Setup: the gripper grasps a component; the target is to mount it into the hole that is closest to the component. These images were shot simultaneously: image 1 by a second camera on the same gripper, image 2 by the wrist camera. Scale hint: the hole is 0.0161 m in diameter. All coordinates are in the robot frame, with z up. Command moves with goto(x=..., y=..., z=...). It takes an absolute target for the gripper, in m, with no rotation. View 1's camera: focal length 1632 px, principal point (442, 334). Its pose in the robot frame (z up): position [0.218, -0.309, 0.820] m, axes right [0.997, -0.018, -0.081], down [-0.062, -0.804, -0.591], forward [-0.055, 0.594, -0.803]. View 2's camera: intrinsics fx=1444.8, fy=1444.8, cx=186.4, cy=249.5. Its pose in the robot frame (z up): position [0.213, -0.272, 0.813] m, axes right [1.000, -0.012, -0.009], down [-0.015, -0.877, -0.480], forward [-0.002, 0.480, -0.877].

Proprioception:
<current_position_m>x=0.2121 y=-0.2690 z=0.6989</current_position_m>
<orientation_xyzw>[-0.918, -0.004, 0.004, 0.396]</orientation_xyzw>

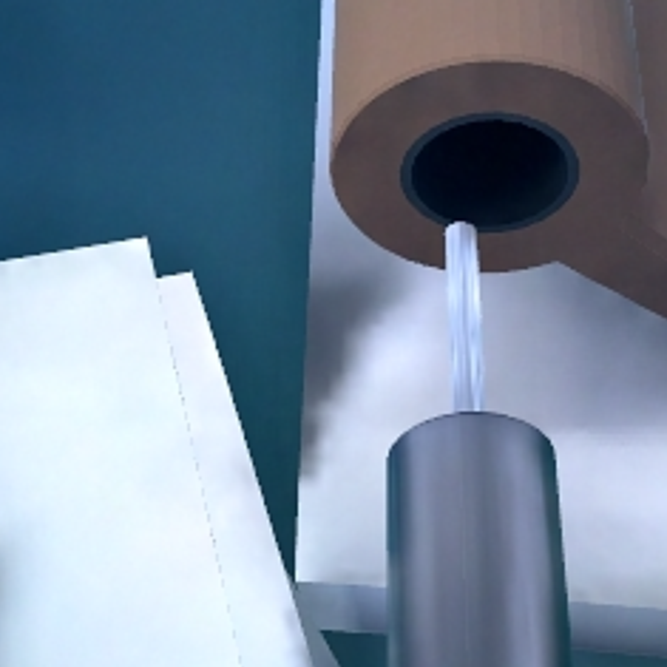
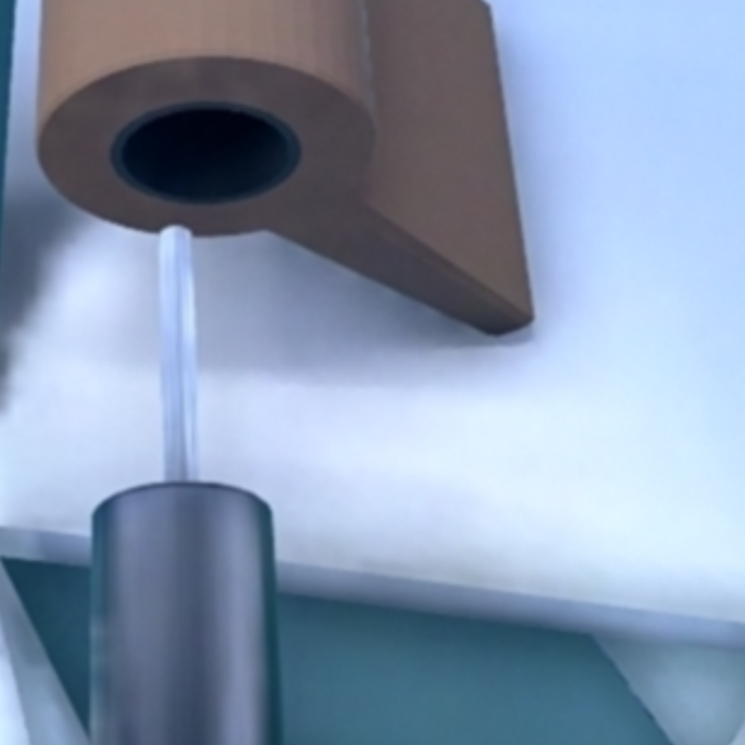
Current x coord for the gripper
0.2121
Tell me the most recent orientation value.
[-0.918, -0.004, 0.004, 0.396]
